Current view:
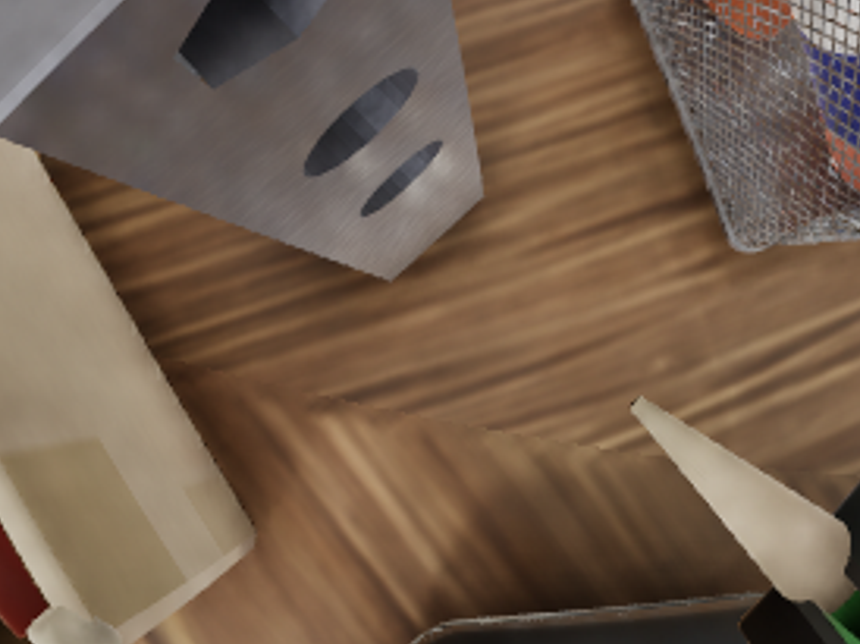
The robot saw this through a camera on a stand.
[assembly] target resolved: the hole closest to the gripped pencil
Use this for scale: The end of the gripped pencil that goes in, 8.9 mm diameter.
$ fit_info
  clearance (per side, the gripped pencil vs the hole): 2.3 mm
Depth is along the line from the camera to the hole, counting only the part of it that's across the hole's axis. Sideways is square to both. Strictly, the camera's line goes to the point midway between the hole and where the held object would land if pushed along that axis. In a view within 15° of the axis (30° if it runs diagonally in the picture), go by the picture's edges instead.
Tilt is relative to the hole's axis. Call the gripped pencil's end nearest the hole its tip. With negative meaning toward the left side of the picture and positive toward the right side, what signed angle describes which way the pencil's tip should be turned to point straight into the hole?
+8°

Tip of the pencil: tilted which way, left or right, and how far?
8° to the left

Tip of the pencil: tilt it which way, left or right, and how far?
8° to the right

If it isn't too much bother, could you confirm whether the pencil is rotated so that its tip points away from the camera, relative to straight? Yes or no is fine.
Yes

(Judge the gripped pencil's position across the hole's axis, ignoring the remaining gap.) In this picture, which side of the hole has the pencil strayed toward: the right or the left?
It has strayed toward the right.

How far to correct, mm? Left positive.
1.3 mm
